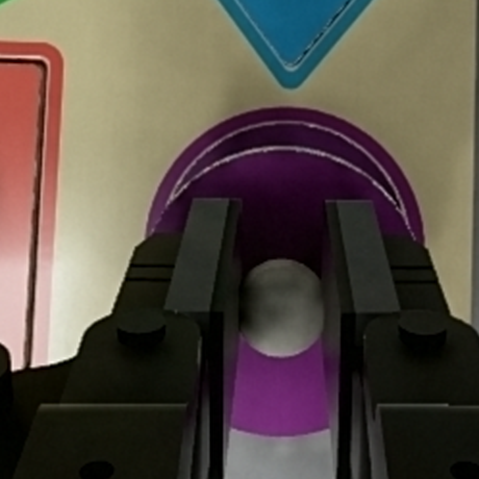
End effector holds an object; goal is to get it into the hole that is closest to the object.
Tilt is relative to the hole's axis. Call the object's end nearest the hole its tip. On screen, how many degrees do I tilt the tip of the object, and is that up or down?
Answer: 5°, down

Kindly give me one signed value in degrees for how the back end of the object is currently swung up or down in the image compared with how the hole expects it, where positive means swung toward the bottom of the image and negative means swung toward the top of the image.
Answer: +5°

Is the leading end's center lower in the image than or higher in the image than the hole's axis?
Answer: Lower
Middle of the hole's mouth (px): (284, 247)
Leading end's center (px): (282, 287)
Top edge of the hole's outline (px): (285, 122)
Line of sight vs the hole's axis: 8 degrees
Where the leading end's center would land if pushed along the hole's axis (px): (284, 260)
